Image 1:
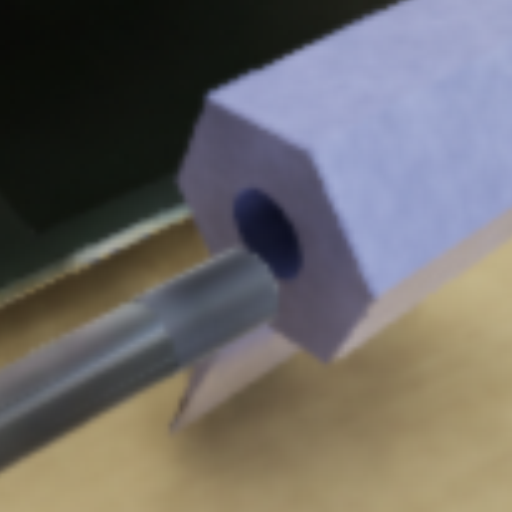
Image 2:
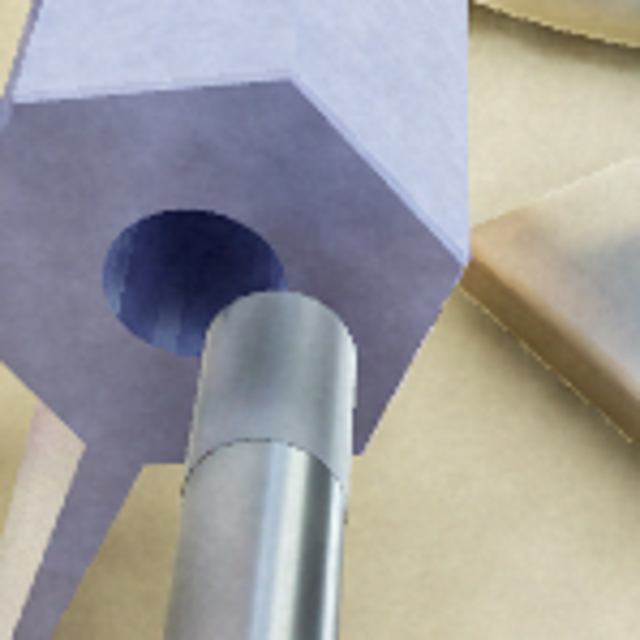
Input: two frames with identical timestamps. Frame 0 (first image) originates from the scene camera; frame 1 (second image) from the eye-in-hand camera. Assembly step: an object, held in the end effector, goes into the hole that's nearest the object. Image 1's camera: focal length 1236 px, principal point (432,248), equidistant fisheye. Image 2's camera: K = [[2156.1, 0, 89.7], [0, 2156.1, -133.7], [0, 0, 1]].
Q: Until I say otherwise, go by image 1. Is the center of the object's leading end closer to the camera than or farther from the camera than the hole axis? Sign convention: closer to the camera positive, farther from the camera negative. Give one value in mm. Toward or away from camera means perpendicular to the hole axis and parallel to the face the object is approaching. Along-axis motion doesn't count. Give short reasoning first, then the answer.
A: Image 1: leading end at (257,281), hole at (267,234)
Image 2: leading end at (280,345), hole at (194,284)
Let g be the gap along the axis, d the offset away from image 1's camera, and s the offset downward in image 1
s ≈ 4.0 mm
In image 1 it looks 3.6 mm out along the axis: 0.87 g + 0.5 d - 0.01 s = 3.6
In image 2 it looks 5.8 mm across the axis (right is positive): -0.49 d + 0.87 s = 5.8
Solving: g = 6.9 mm, d = -4.7 mm
So: 4.7
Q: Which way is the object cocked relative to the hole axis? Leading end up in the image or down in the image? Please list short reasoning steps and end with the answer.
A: Leading end at (257,281)
30 mm back along its center line: (33,403)
If it were straight, that would be at (34,420)
The difference has a component of 15.7 px up in the image
At about 10.17 px/mm, that's 15.7 / 10.17 = 1.5 mm
Its tail end leans asin(1.5 / 30) = 3° that way, so its leading end points down in the image
So: Down
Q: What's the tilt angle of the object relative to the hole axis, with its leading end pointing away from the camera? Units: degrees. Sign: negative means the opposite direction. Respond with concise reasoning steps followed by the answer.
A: If it were straight, the object would be seen about 62° from end-on
It's seen about 57° from end-on
Its tail end leans 62 - 57 = 5° closer to the camera, so its leading end points farther from the camera
So: 5
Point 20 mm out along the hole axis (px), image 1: (130,316)
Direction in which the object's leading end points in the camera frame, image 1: [0.65, -0.38, 0.66]
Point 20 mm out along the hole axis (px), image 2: (157,508)
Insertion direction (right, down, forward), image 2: [0.15, -0.46, 0.87]
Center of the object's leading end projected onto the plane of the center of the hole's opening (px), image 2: (288,273)
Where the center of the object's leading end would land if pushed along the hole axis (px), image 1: (302,253)
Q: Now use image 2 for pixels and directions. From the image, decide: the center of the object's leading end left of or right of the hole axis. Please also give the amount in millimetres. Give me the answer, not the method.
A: Right, 5.9 mm
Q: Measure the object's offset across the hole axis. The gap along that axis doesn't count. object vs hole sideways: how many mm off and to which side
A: 5.9 mm, right
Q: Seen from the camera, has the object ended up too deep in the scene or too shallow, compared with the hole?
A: Too shallow
